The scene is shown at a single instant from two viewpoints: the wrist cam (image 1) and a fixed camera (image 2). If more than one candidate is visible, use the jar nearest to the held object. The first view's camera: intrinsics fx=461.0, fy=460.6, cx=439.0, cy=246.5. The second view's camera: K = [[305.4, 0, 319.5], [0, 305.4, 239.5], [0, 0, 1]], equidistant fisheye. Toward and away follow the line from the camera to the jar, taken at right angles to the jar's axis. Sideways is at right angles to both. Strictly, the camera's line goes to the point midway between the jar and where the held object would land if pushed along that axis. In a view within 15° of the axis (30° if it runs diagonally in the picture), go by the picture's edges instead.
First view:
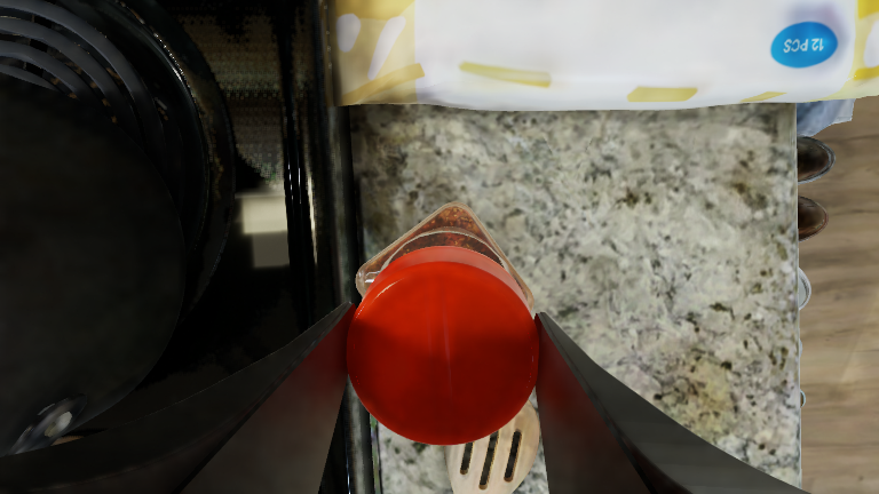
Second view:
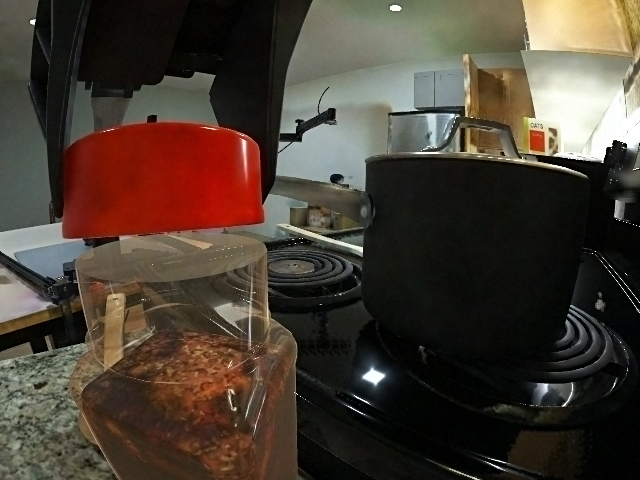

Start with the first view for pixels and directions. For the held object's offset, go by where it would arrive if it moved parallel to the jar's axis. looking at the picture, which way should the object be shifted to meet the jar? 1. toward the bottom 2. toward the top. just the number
2

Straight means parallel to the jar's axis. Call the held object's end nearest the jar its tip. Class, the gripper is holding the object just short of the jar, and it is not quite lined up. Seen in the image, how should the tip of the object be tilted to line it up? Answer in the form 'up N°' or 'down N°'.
down 8°

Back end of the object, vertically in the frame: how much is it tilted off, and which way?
8°, down
